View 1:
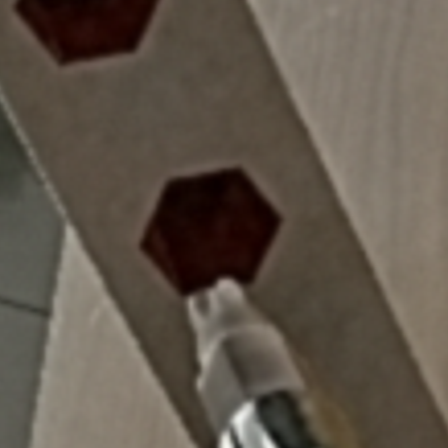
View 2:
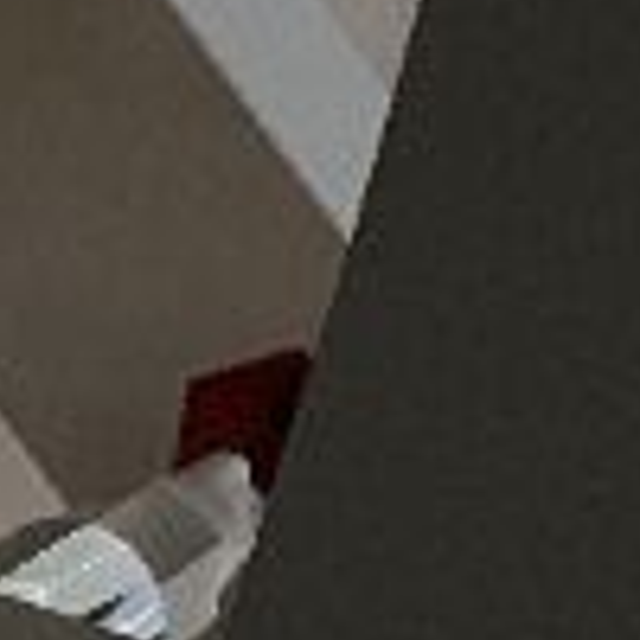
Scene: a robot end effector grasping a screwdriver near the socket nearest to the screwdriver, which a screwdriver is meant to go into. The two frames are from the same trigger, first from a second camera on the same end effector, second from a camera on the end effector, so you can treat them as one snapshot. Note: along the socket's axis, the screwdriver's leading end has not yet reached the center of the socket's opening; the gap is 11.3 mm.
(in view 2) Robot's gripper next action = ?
Shift the screwdriver 1.4 mm to the left and 1.1 mm toward the bottom of the picture. Then guide it straight in.
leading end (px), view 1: [215, 296]
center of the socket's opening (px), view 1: [210, 232]
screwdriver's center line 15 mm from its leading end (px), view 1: [254, 382]
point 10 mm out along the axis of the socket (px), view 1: [233, 279]
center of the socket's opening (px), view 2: [277, 461]
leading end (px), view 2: [240, 494]
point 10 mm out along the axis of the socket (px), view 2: [218, 507]
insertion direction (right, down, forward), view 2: [0.35, -0.25, 0.91]
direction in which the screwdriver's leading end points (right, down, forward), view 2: [0.36, -0.24, 0.90]
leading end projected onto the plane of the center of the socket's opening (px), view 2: [305, 442]
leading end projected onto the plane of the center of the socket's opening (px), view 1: [190, 242]
